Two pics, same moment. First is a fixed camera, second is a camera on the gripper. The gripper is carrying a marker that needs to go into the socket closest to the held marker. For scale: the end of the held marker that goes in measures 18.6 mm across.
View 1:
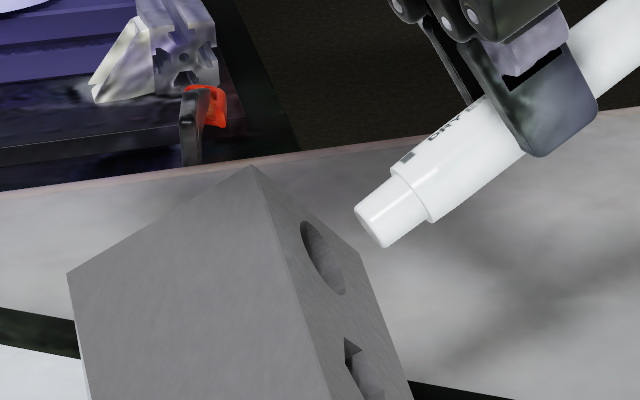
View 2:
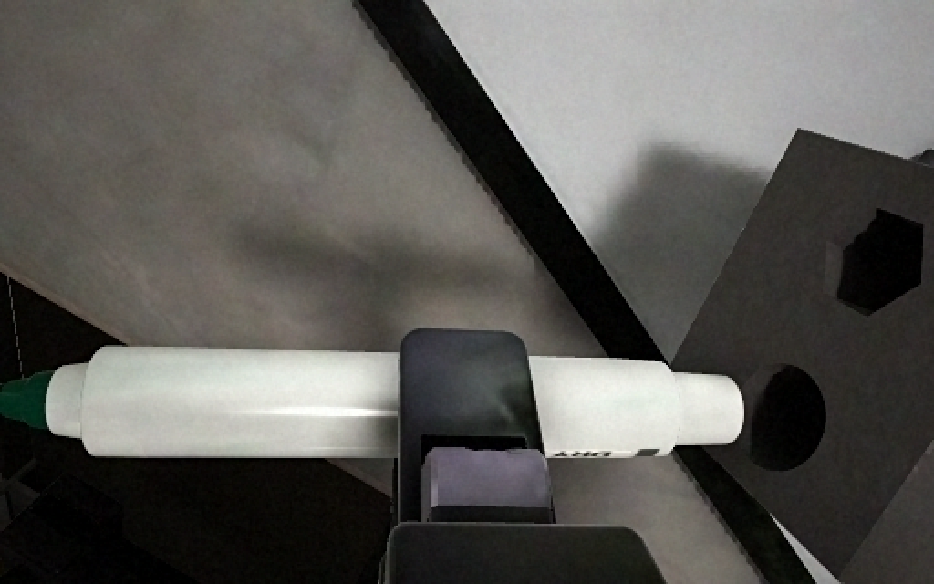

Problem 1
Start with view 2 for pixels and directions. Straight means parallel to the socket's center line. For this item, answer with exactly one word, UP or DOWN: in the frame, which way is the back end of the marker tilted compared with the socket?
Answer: DOWN
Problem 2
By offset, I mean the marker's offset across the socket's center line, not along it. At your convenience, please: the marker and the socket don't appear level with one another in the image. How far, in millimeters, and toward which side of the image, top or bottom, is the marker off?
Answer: Toward the bottom, 1 mm
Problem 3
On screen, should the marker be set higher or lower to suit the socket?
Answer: higher
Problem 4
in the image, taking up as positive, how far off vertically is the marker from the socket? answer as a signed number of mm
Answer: -1 mm
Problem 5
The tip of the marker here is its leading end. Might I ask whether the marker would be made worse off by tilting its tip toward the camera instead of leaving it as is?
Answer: Yes
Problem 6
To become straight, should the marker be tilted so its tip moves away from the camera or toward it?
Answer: It should be tilted so its tip moves away from the camera.
